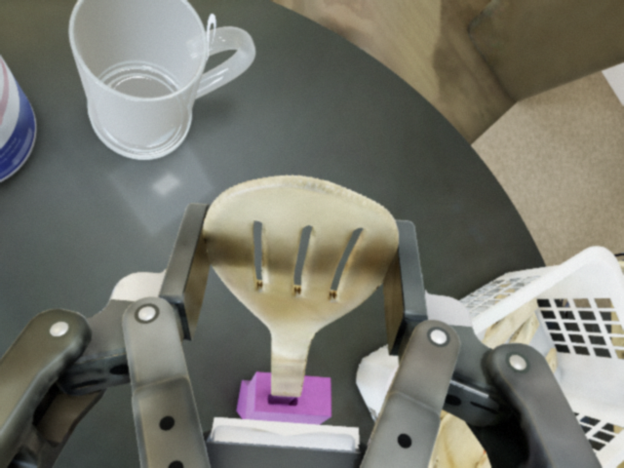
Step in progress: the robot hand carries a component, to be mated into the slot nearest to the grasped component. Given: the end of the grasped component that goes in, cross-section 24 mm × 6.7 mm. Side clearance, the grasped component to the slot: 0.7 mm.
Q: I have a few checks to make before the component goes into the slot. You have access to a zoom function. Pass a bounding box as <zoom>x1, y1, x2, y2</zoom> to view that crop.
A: <zoom>230, 340, 330, 440</zoom>
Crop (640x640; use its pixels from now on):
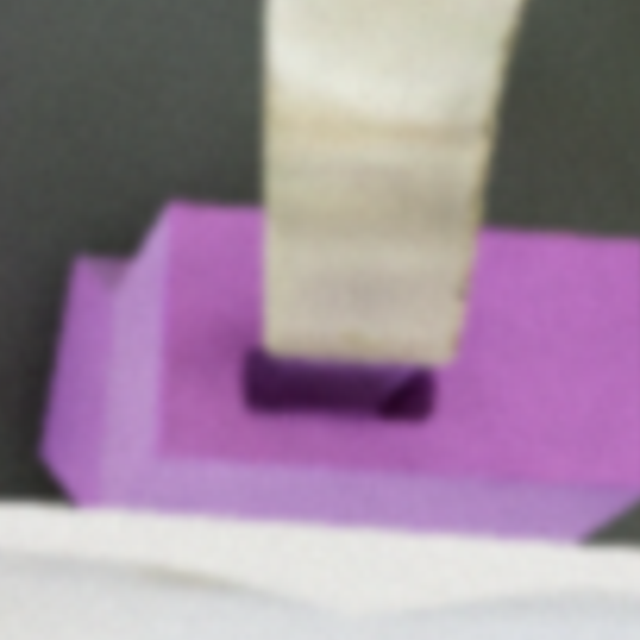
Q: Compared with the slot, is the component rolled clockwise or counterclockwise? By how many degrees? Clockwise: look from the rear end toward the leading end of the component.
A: 1° clockwise
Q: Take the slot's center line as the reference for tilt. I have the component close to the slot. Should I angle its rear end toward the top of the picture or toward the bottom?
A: Top
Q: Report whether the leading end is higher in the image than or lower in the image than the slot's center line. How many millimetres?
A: 4 mm higher
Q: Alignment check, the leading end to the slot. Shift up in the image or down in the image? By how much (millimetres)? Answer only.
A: 4 mm down
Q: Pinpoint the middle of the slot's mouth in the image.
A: [339, 385]
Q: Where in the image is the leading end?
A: [360, 337]
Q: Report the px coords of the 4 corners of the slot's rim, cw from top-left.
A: [242, 345], [437, 359], [436, 424], [239, 411]
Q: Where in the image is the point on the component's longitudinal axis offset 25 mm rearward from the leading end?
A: [366, 301]
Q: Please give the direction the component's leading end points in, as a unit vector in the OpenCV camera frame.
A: [-0.08, 0.46, 0.88]
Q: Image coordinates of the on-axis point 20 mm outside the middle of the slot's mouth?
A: [375, 346]
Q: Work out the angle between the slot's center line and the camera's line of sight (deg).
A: 18
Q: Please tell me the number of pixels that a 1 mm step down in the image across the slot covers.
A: 8.1
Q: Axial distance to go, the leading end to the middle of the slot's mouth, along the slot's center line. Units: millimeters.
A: 9 mm
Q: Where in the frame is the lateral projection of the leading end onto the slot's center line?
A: [354, 369]
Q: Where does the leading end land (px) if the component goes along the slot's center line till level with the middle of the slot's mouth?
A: [345, 353]
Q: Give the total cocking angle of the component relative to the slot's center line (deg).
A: 12
